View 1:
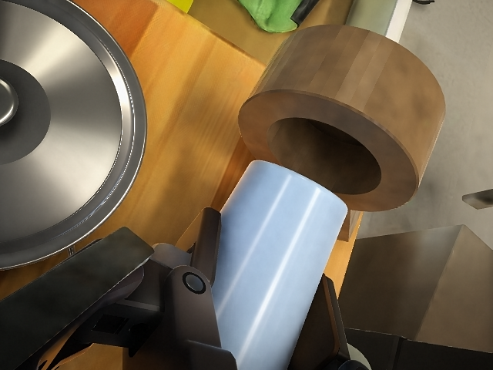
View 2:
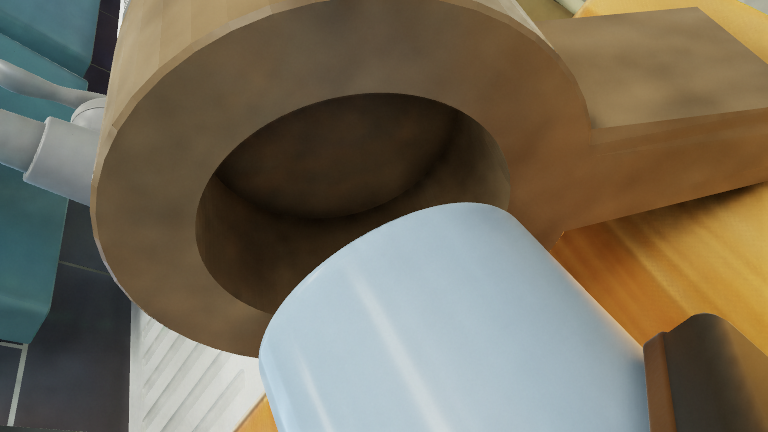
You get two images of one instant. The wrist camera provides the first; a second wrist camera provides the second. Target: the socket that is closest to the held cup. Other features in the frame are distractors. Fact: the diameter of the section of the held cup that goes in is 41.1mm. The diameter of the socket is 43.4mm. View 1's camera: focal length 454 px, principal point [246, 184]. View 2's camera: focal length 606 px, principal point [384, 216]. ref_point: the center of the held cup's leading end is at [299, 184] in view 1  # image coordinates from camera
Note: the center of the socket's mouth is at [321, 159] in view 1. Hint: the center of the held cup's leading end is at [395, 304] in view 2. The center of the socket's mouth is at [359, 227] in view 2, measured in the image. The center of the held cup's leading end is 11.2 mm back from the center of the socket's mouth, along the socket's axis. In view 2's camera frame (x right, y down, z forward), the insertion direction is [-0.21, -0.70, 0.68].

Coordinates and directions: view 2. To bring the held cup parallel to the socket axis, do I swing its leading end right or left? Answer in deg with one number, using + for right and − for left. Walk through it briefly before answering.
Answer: Leading end at [395, 304]
10 mm back along its center line: [433, 368]
If it were straight, that would be at [414, 371]
The difference has a component of 20.0 px right
At about 8.32 px/mm, that's 20.0 / 8.32 = 2.4 mm
Its back end leans asin(2.4 / 10) = 14° that way, so its leading end points left
=> 14
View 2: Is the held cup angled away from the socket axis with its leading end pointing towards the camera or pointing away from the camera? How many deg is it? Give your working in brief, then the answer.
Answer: If it were straight, the held cup would be seen about 55° from end-on
It's seen about 63° from end-on
Its back end leans 63 - 55 = 8° away from the camera, so its leading end points towards the camera
=> 8° towards
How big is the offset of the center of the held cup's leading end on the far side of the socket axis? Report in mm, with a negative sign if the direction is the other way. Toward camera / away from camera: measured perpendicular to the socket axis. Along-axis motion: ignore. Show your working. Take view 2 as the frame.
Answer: View 2: leading end at [395, 304], socket at [359, 227]
View 1: leading end at [299, 184], socket at [321, 159]
Let g be the gap along the axis, d the offset away from view 2's camera, and s the offset to the right in view 2
s ≈ 1.8 mm
In view 2 it looks 10.9 mm out along the axis: 0.73 g + 0.68 d - 0.01 s = 10.9
In view 1 it looks -2.8 mm across the axis (right is positive): -0.9 d + 0.43 s = -2.8
Solving: g = 11.3 mm, d = 4.0 mm
=> 4.0
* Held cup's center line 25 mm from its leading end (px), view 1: [267, 248]
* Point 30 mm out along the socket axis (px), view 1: [285, 230]
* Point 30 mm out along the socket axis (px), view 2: [413, 431]
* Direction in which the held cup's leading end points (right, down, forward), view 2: [-0.46, -0.69, 0.56]
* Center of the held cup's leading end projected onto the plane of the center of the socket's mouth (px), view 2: [377, 242]
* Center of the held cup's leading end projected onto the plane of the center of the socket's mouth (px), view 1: [312, 159]
